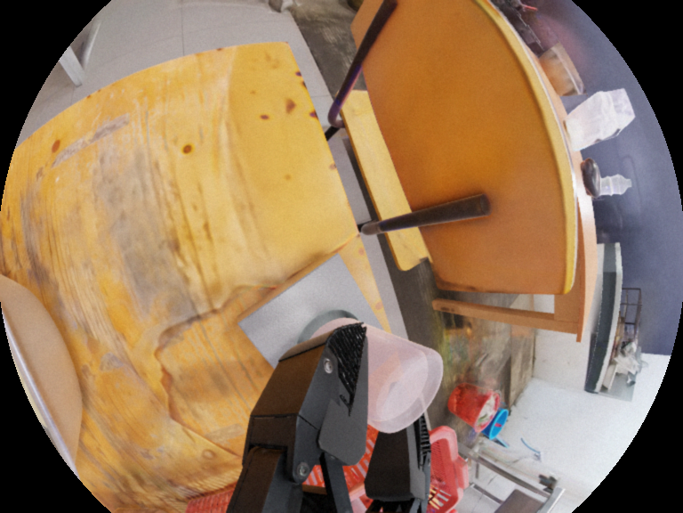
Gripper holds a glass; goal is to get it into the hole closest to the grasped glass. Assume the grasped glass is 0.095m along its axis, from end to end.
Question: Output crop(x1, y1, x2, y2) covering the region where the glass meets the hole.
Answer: crop(180, 230, 420, 470)
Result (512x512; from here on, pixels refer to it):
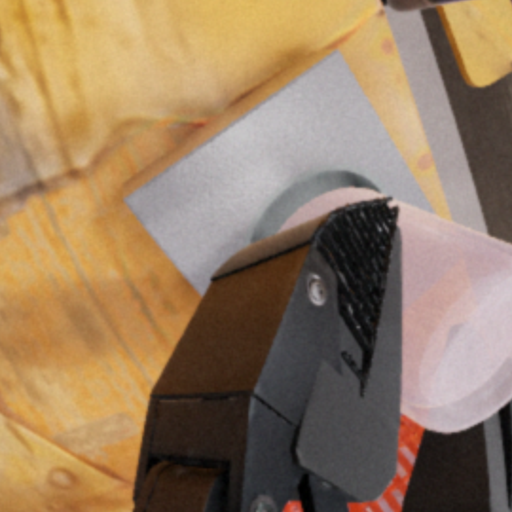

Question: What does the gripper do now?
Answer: Tilt the glass's back end 4° to the left and 3° toward the bottom of the picture, pivoting on its leading end. Move the glass 4 mm to the right. Then guide it straight in.

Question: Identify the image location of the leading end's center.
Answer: (335, 259)

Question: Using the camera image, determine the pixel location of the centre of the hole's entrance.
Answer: (322, 239)

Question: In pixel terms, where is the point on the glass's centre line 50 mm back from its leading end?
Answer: (407, 301)

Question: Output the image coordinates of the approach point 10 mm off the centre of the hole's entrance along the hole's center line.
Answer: (330, 246)

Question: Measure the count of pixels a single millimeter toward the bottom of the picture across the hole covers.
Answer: 2.1

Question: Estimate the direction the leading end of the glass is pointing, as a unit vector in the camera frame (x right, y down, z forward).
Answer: [-0.47, 0.07, 0.88]

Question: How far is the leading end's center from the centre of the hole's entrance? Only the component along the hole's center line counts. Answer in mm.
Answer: 24 mm

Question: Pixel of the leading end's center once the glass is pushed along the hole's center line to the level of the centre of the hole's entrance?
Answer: (313, 241)

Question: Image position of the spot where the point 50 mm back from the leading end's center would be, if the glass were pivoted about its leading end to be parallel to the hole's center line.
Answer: (399, 310)

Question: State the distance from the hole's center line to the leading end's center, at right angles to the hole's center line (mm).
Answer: 4 mm

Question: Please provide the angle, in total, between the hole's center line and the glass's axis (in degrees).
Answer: 5°
